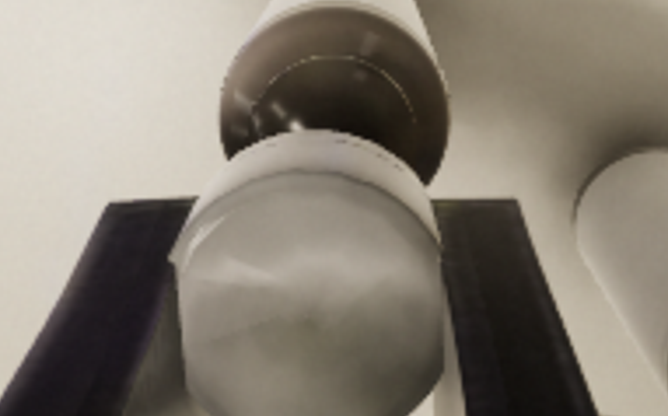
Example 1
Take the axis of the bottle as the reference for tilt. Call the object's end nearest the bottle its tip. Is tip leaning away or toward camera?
away

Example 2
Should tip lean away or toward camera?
toward

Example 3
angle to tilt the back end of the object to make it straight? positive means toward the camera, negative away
-3°

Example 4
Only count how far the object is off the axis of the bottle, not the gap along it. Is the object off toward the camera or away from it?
away

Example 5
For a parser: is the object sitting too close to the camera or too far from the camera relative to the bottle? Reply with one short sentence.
It is too far from the camera.

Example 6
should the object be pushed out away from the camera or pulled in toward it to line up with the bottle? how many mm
pulled in toward the camera, 5.7 mm
